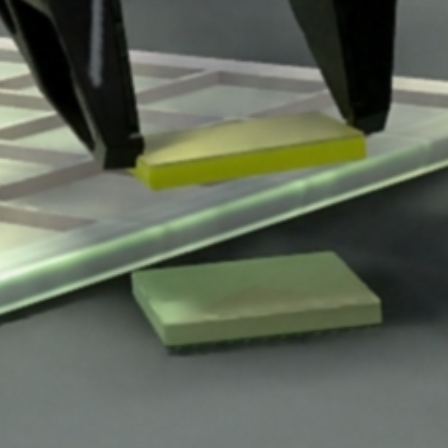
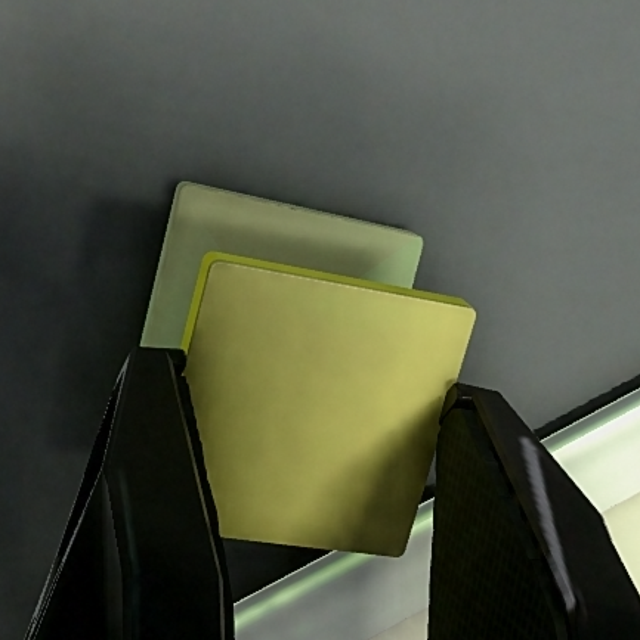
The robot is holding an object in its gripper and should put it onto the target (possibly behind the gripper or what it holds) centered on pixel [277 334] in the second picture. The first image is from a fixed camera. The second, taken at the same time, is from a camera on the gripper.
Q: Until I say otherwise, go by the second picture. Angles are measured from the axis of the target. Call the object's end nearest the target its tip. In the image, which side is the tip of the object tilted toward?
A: Left
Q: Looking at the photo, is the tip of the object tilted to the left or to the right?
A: To the left.
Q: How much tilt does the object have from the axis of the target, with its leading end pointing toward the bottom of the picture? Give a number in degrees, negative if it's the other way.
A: -5.2
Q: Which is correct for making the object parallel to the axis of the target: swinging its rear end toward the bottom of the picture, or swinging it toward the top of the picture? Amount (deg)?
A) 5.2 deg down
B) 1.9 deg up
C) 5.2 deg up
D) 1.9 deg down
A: C
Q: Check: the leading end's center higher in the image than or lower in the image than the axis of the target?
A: Lower
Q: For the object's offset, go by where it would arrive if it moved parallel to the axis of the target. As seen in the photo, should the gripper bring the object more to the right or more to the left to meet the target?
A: It should bring it more to the right.
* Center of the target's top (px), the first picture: (252, 285)
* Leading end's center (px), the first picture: (239, 161)
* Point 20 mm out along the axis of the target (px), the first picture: (243, 128)
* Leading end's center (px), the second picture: (304, 405)
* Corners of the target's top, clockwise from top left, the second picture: (181, 182), (426, 236), (364, 473), (123, 433)
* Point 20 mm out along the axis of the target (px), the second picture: (325, 385)
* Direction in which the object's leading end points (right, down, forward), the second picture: [-0.30, -0.33, 0.89]
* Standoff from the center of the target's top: 15.1 mm
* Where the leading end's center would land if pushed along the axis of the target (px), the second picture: (269, 365)
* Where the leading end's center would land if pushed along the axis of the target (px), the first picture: (246, 279)
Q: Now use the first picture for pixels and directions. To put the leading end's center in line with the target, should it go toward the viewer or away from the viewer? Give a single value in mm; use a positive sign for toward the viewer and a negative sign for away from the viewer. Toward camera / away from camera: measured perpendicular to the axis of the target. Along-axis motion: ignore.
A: 3.4
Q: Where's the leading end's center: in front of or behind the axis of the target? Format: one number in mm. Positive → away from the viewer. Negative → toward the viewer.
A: 3.4
